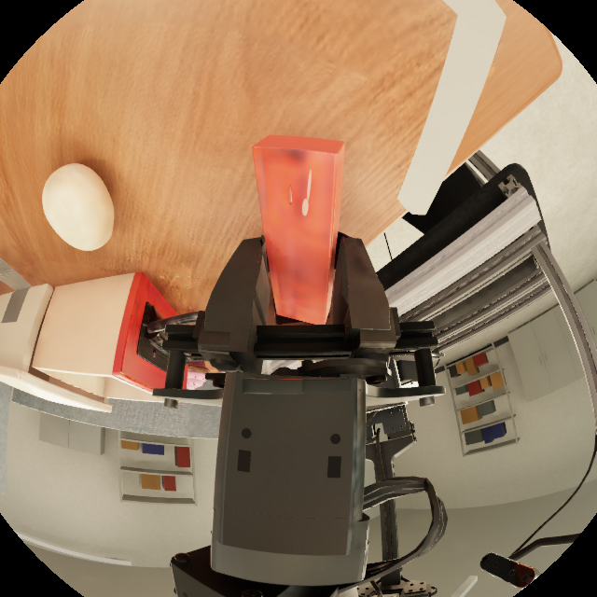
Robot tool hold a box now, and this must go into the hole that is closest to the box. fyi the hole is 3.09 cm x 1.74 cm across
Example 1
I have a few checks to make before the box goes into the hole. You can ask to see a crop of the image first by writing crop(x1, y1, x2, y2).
crop(200, 130, 450, 380)
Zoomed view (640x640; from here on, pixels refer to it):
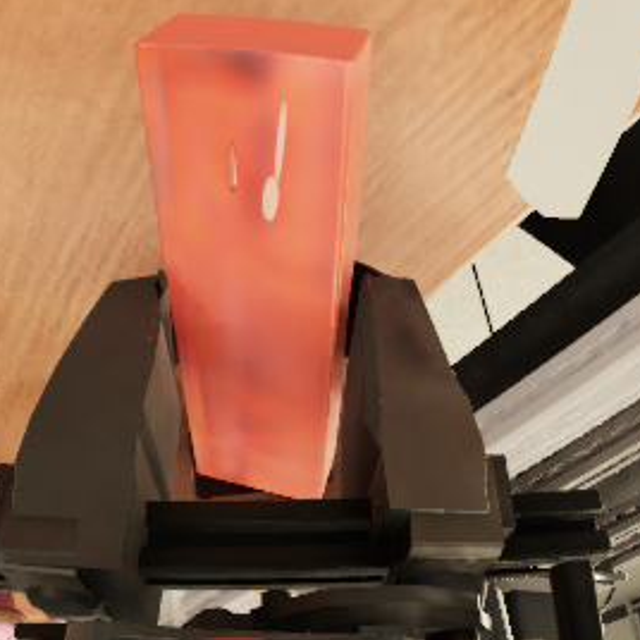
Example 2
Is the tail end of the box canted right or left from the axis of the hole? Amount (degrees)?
0°
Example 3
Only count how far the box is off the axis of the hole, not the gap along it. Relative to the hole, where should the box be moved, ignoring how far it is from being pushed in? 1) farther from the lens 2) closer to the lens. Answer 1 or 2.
1
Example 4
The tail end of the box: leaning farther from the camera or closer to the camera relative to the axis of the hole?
farther
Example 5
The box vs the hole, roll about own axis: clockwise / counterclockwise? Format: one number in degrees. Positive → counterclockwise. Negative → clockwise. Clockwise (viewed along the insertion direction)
-25
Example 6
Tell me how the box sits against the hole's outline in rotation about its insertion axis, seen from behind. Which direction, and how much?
Clockwise, 25 degrees
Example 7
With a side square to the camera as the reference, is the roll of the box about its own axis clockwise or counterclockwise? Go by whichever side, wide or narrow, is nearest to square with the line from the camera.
clockwise
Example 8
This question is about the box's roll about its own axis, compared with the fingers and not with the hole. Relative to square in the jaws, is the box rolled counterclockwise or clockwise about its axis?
clockwise
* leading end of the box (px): [266, 464]
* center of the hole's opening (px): [259, 456]
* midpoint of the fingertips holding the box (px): [260, 300]
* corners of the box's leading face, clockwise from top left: [218, 424], [335, 454], [319, 507], [195, 474]
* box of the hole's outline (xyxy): [187, 416, 334, 500]
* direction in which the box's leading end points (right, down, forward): [0.01, 0.61, 0.80]
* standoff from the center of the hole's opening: 1.4 mm
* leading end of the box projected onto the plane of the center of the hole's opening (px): [266, 467]
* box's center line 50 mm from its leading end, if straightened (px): [270, 313]
